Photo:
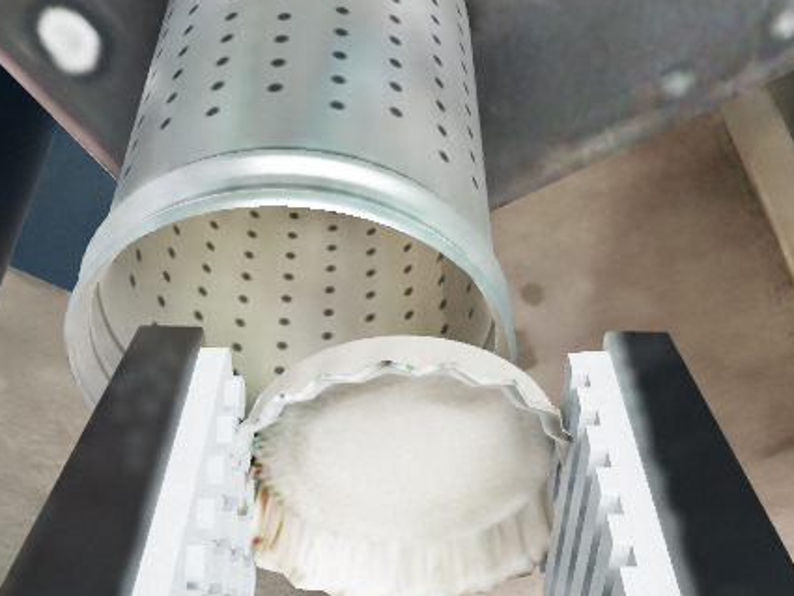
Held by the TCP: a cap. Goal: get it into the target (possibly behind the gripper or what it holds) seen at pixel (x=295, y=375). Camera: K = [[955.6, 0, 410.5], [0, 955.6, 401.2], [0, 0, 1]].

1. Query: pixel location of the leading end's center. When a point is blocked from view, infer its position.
(402, 444)
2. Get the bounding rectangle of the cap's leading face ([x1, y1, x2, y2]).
[244, 326, 560, 537]
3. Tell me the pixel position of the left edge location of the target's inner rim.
(74, 367)
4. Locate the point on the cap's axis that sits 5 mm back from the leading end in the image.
(402, 493)
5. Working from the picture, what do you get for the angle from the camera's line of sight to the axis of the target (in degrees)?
49°
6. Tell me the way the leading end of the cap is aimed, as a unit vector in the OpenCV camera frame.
[-0.01, -0.72, 0.69]
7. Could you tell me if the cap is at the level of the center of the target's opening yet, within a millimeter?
No
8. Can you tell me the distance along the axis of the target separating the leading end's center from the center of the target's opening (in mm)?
7 mm
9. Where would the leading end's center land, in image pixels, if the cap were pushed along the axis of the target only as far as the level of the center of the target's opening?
(401, 374)
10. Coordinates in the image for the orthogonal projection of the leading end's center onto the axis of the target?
(289, 445)
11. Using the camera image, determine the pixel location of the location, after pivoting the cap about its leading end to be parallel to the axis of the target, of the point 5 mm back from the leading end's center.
(403, 496)
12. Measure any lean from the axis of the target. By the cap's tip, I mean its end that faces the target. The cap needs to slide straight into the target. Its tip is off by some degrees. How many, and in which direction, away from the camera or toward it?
4 degrees, away from the camera.
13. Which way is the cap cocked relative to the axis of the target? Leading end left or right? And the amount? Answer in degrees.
Right, 1°
